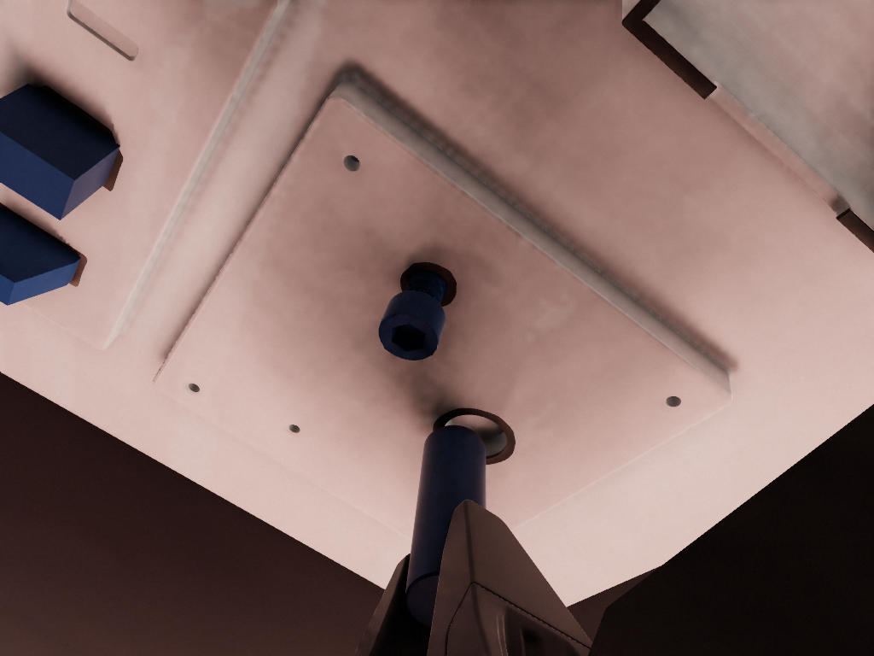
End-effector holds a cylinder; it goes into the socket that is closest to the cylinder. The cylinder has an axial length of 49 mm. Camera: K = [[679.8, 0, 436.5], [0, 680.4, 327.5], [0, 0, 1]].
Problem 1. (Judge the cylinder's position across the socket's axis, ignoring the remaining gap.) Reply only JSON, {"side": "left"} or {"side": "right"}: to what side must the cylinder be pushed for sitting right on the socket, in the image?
{"side": "right"}
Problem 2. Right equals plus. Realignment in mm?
4.4 mm
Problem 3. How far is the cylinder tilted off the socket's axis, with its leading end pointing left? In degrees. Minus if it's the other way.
6.6
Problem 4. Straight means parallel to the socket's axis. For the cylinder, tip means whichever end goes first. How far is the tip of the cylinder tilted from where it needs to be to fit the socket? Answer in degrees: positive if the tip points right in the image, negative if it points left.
-6.6°
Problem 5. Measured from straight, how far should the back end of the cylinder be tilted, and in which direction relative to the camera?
14.0°, away from the camera
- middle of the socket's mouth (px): (474, 437)
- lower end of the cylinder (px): (454, 449)
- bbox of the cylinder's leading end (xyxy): [423, 423, 485, 474]
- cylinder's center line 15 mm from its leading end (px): (452, 487)
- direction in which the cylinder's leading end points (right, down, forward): [0.06, -0.45, 0.89]
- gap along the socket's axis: 5.4 mm
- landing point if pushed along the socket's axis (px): (458, 434)
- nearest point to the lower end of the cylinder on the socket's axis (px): (471, 453)
